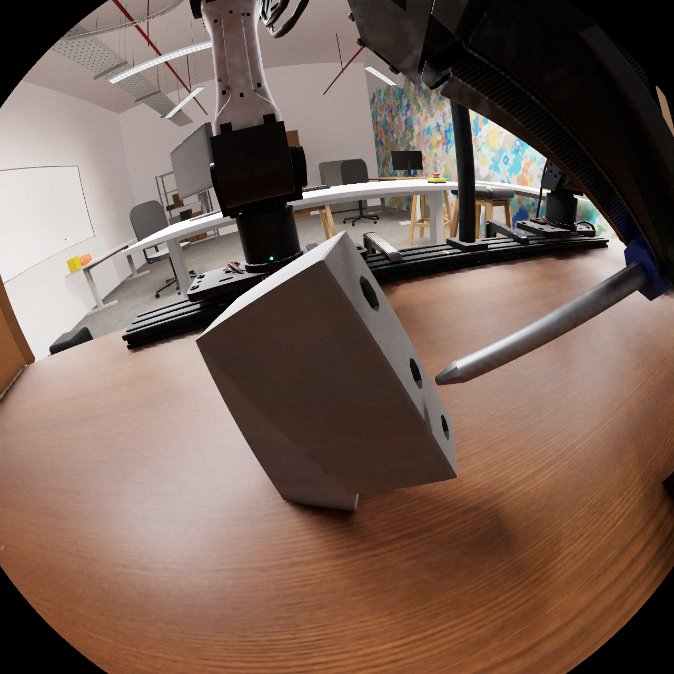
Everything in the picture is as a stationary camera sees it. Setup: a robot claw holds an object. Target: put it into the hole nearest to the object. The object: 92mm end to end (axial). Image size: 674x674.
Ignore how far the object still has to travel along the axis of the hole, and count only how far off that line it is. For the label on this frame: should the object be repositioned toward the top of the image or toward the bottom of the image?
Top

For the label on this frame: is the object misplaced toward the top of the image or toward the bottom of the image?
Bottom

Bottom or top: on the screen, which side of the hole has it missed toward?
bottom

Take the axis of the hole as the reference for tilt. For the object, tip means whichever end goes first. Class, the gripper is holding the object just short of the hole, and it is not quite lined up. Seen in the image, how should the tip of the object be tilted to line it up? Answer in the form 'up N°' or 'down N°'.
up 4.5°

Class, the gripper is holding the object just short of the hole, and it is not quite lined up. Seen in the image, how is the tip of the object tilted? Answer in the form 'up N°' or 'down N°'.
down 4.5°

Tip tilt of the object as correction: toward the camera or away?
As correction, the tip should be tilted 3.9° toward the camera.

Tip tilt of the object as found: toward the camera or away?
As found, the tip is tilted 3.9° away from the camera.
